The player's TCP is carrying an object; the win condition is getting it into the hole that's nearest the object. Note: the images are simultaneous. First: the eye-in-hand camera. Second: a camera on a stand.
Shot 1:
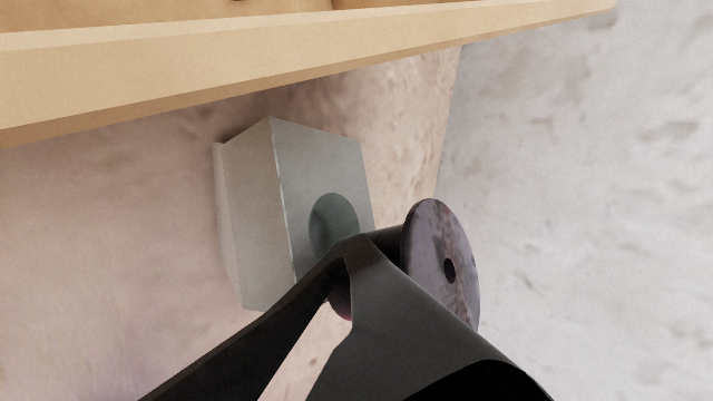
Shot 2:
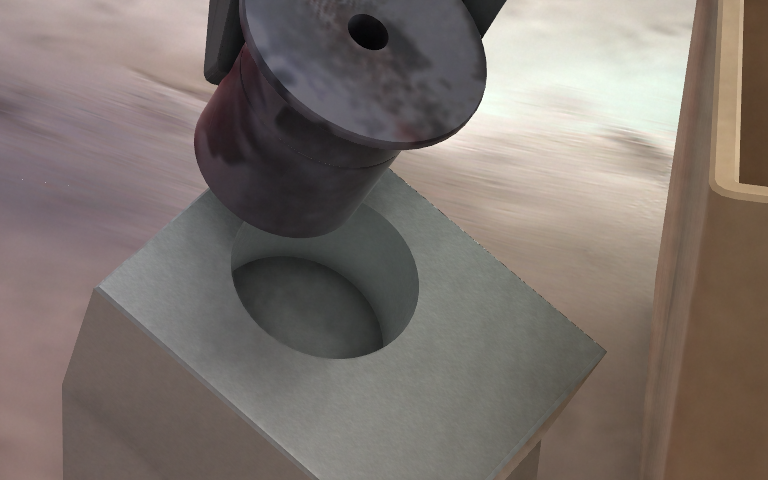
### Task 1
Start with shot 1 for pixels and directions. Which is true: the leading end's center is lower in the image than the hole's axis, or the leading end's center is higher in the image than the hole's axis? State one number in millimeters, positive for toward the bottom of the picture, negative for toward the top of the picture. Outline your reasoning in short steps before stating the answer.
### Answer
Leading end at [353, 276], hole at [337, 230]
Gap along the axis ≈ 9.3 mm
Pushed straight in, it lands at [337, 276]
Its miss has a component of 45.5 px toward the bottom of the picture
Scale that way ≈ 2.17 px/mm
Offset = 45.5 / 2.17 = 21.0 mm
Final answer: 21.0
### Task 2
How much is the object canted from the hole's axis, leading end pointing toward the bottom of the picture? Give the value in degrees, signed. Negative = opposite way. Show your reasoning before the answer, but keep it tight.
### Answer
Leading end at [353, 276]
30 mm back along its center line: [412, 272]
If it were straight, that would be at [419, 277]
The difference has a component of 5.6 px toward the top of the picture
At about 2.91 px/mm, that's 5.6 / 2.91 = 1.9 mm
Its back end leans asin(1.9 / 30) = 4° that way, so its leading end points toward the bottom of the picture
Final answer: 4
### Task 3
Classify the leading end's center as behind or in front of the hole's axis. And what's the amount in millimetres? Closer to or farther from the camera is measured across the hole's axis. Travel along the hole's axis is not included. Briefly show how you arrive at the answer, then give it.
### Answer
Shot 1: leading end at [353, 276], hole at [337, 230]
Shot 2: leading end at [276, 164], hole at [325, 272]
Let g be the gap along the axis, d the offset away from shot 1's camera, and s the offset downward in shot 1
s ≈ 21.0 mm
In shot 1 it looks 4.5 mm out along the axis: 0.76 g + 0.64 d - 0.08 s = 4.5
In shot 2 it looks 14.5 mm out along the axis: 0.55 g - 0.74 d + 0.39 s = 14.5
Solving: g = 9.4 mm, d = -1.5 mm
Final answer: in front, 1.5 mm
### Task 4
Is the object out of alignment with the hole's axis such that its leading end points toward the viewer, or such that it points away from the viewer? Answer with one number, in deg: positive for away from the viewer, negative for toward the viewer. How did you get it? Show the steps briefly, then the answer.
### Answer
Leading end at [353, 276]
30 mm back along its center line: [412, 272]
If it were straight, that would be at [419, 277]
The difference has a component of 4.9 px toward the viewer
At about 1.13 px/mm, that's 4.9 / 1.13 = 4.3 mm
Its back end leans asin(4.3 / 30) = 8° that way, so its leading end points away from the viewer
Final answer: 8
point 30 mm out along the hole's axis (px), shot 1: [392, 223]
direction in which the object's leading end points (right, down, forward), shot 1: [-0.71, 0.25, 0.66]
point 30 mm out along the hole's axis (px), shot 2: [366, 191]
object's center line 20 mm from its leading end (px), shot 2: [316, 106]
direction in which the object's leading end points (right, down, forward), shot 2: [-0.41, 0.52, 0.75]
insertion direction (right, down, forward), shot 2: [-0.27, 0.51, 0.82]
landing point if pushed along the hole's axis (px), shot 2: [266, 189]
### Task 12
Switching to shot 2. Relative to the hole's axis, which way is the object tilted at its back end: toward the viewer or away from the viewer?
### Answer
away
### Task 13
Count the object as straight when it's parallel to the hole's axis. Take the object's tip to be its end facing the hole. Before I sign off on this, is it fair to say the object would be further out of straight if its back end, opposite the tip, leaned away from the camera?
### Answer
Yes
